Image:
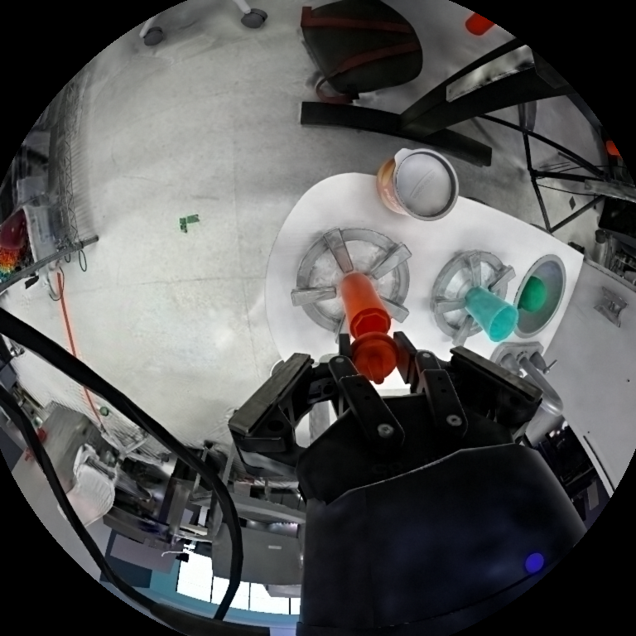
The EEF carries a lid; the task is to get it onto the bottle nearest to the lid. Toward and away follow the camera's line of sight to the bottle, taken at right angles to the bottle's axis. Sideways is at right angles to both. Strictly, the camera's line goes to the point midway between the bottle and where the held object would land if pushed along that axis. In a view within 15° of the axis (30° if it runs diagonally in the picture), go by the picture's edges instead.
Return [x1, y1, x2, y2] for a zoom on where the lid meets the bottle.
[270, 280, 420, 430]
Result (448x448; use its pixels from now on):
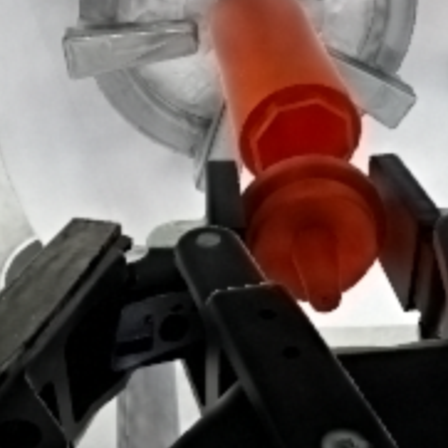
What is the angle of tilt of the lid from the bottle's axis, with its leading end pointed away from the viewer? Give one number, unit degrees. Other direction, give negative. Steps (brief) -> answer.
If it were straight, the lid would be seen about 42° from end-on
It's seen about 29° from end-on
Its back end leans 42 - 29 = 13° toward the viewer, so its leading end points away from the viewer
Final answer: 13
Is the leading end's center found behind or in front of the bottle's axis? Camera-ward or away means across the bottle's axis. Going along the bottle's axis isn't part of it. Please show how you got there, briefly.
Leading end at (308, 224), bottle at (304, 146)
Gap along the axis ≈ 33.4 mm
Pushed straight on, it lands at (280, 146)
Its miss has a component of 8.5 px toward the viewer
Scale that way ≈ 3.04 px/mm
Offset = 8.5 / 3.04 = 2.8 mm
Final answer: in front
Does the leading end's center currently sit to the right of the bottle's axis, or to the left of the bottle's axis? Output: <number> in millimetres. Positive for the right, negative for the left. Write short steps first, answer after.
Leading end at (308, 224), bottle at (304, 146)
Gap along the axis ≈ 33.4 mm
Pushed straight on, it lands at (280, 146)
Its miss has a component of 21.8 px to the left
Scale that way ≈ 3.7 px/mm
Offset = 21.8 / 3.7 = 5.9 mm
Final answer: -5.9
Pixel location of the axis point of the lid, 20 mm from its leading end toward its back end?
(322, 268)
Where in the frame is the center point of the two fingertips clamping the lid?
(299, 192)
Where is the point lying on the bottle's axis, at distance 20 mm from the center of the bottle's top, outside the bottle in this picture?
(321, 189)
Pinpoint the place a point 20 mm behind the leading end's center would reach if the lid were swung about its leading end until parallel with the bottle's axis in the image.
(328, 283)
